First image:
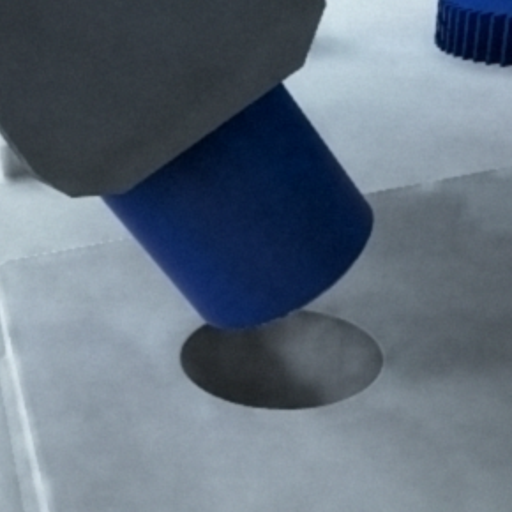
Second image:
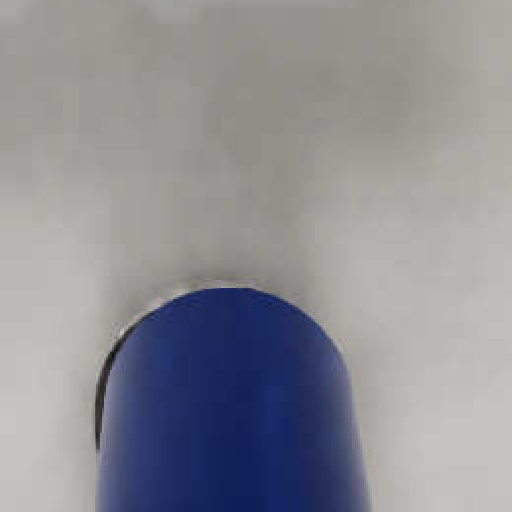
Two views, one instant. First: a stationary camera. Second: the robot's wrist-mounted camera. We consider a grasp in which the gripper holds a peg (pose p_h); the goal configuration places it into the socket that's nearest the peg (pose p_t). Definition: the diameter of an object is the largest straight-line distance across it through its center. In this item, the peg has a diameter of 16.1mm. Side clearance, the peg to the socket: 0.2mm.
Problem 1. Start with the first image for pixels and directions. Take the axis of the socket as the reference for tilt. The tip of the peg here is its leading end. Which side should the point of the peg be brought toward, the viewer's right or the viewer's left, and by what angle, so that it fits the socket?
The viewer's left, 31°
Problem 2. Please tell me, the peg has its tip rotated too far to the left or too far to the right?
Too far to the right.
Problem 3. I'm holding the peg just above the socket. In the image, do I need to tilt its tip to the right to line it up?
No
